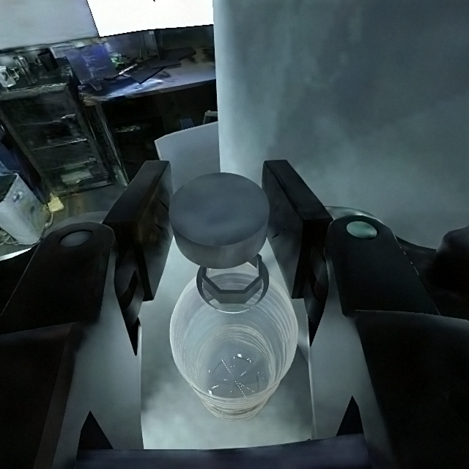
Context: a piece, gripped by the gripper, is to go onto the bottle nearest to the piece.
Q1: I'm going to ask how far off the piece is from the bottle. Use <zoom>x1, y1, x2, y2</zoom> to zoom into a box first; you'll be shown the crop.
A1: <zoom>120, 160, 290, 330</zoom>
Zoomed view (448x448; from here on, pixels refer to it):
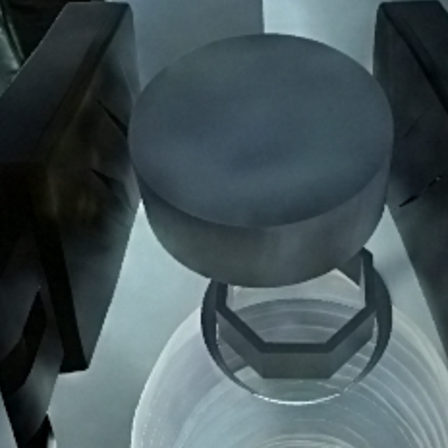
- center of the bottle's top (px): [295, 280]
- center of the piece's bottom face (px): [265, 185]
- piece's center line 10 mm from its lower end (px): [261, 125]
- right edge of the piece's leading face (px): [385, 179]
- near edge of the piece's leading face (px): [268, 289]
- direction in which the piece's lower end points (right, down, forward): [0.01, 0.61, 0.79]
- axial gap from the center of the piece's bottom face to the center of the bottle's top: 18.3 mm
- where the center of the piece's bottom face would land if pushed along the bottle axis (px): [271, 271]
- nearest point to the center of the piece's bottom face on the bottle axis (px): [294, 195]
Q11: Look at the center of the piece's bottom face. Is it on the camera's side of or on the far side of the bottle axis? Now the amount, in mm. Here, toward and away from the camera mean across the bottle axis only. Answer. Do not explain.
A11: 1.7 mm to the far side
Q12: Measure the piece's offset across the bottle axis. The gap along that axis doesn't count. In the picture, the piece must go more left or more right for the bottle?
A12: More right
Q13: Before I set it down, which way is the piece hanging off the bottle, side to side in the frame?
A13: Left
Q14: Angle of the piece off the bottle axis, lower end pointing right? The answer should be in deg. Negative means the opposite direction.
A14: 0
